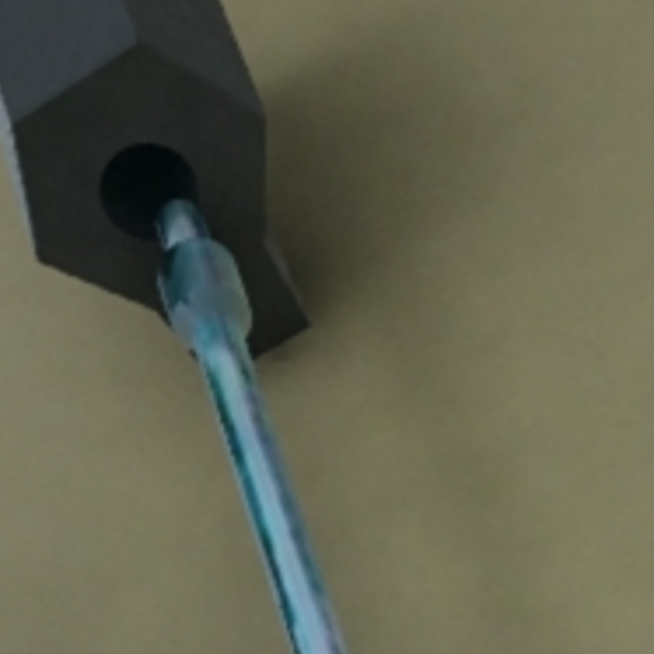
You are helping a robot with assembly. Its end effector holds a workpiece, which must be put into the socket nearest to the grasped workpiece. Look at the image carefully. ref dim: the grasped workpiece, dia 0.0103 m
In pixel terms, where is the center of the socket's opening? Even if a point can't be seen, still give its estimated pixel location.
[150, 193]
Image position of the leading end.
[178, 217]
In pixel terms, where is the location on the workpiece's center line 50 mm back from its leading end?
[278, 523]
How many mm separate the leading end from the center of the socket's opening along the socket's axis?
1 mm
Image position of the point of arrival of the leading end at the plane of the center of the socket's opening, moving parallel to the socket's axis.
[176, 211]
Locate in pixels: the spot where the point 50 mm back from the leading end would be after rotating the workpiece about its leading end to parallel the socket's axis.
[287, 517]
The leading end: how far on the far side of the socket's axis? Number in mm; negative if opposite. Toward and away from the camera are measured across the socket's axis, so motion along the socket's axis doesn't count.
+3
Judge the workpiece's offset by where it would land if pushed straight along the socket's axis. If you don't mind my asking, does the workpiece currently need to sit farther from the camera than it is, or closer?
closer
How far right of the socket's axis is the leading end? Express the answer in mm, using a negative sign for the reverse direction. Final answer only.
+2
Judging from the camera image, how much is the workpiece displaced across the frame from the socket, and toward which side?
2 mm toward the right
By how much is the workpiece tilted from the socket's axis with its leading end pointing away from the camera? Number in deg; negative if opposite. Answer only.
-1
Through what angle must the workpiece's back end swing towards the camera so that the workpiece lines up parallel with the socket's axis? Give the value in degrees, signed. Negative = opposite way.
+1
